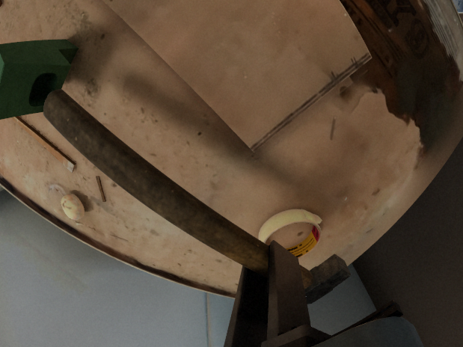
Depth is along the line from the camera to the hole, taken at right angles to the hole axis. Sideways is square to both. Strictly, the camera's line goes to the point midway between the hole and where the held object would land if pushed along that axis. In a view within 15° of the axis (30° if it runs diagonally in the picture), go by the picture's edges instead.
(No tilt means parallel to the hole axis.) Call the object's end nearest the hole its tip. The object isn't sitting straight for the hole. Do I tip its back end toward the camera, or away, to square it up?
Toward
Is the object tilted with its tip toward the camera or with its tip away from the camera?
It's tilted 7° with its tip toward the camera.
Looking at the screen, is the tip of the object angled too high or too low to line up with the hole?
Too low
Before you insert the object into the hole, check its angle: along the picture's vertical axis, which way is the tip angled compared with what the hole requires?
Down
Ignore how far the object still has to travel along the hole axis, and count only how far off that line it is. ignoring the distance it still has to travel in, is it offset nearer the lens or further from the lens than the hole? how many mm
further from the lens, 3.6 mm
